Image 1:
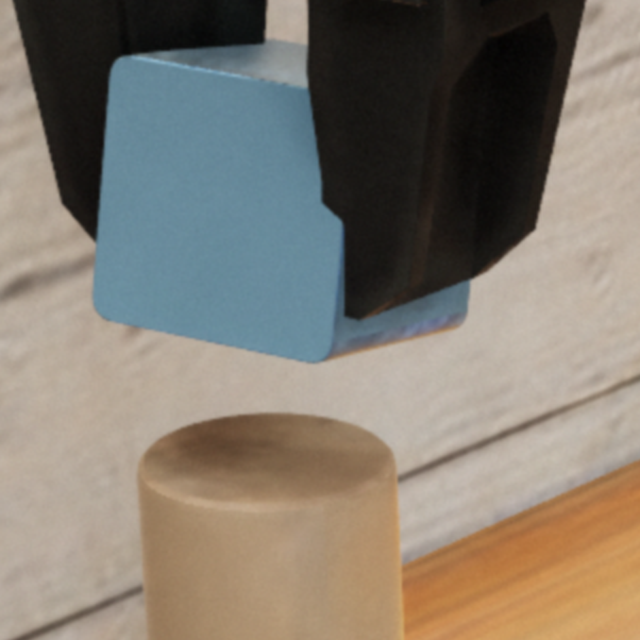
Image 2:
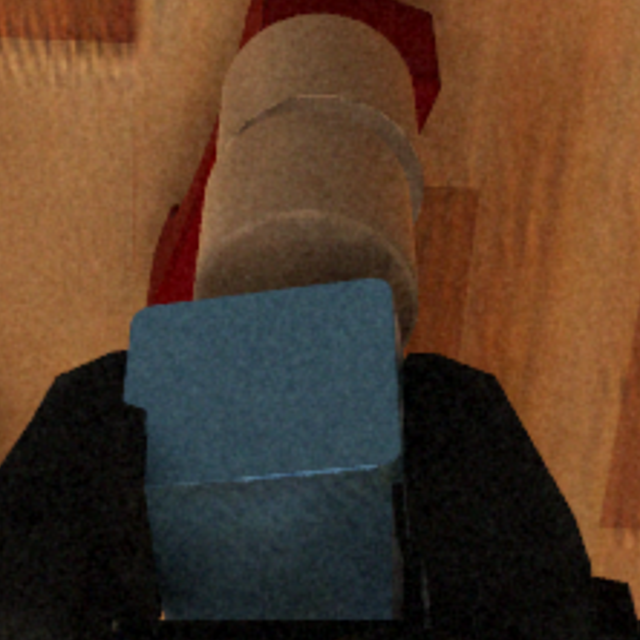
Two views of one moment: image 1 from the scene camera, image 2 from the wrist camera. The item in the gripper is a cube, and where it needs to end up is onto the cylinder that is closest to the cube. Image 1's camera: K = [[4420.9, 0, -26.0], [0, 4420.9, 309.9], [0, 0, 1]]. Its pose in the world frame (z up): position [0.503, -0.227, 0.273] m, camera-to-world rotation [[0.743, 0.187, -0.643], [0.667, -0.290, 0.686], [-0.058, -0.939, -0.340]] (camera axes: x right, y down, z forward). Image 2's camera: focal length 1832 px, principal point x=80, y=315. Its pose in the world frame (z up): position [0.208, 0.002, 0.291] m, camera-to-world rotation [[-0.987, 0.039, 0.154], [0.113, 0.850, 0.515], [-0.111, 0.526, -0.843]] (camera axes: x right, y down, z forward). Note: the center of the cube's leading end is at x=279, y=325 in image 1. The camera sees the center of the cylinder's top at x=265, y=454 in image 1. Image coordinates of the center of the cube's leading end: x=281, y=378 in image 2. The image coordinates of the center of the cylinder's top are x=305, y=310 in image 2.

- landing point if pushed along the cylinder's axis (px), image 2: x=283, y=310
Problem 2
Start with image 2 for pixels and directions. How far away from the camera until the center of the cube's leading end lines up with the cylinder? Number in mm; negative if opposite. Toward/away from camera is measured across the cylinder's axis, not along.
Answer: 0
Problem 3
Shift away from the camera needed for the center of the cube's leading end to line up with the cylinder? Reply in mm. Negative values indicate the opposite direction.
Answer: 0
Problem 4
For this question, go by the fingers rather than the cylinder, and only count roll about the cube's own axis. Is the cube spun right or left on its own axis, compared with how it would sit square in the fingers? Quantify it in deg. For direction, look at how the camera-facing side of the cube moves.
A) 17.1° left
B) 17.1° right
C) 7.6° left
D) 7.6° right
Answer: C
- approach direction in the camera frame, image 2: [0.11, -0.53, 0.84]
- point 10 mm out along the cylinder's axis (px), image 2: x=304, y=353
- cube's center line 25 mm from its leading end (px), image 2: x=279, y=539
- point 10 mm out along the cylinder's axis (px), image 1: x=262, y=370
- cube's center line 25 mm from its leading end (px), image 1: x=299, y=98
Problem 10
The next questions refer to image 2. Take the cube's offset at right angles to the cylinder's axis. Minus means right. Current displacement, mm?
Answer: 3 mm
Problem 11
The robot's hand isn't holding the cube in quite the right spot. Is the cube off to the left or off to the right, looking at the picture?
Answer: It's off to the left.
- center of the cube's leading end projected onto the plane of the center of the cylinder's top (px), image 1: x=284, y=460
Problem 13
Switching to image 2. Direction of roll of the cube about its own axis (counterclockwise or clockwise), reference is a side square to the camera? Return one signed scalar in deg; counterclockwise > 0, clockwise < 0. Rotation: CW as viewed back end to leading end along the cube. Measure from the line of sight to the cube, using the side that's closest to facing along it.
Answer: 10.2
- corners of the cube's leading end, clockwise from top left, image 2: x=132, y=307, x=389, y=274, x=421, y=446, x=184, y=471
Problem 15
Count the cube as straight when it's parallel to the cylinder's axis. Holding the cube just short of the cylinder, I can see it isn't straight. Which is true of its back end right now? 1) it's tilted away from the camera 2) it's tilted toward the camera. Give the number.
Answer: 1
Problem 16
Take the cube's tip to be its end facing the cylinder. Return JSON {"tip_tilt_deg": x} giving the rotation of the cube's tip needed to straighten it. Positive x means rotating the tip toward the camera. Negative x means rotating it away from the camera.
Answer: {"tip_tilt_deg": -11.4}
